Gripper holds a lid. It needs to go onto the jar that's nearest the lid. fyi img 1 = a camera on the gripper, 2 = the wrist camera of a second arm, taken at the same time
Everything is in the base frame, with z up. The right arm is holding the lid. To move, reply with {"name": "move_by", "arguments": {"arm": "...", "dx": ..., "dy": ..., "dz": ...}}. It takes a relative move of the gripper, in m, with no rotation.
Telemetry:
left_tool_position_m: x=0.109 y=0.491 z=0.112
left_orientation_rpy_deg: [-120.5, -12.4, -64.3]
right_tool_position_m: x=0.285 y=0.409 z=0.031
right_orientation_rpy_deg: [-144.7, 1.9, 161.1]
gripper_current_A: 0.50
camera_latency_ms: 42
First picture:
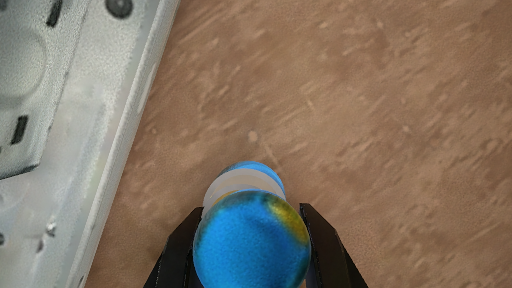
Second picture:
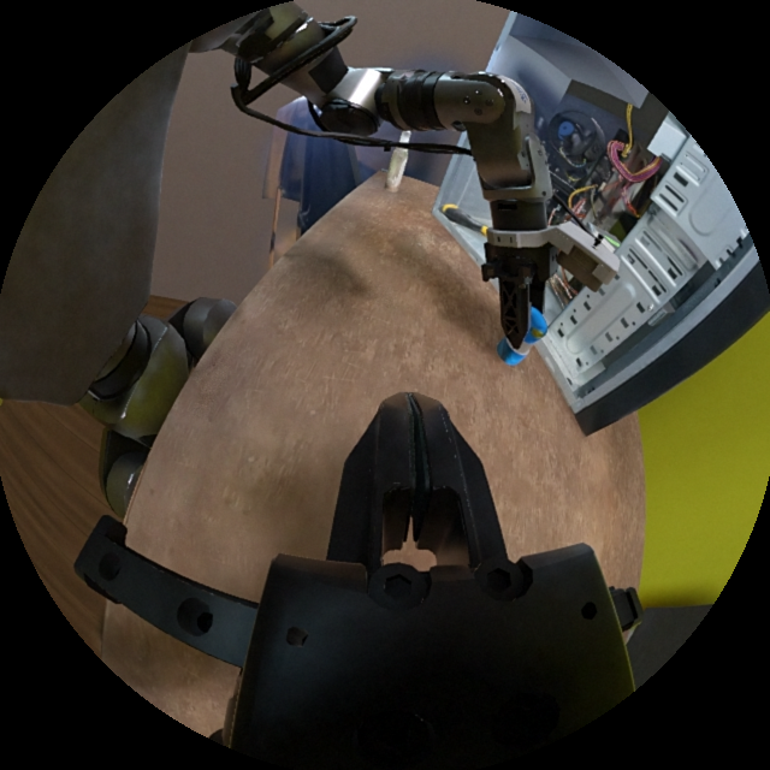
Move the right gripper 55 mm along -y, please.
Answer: {"name": "move_by", "arguments": {"arm": "right", "dx": 0.000, "dy": -0.055, "dz": 0.000}}
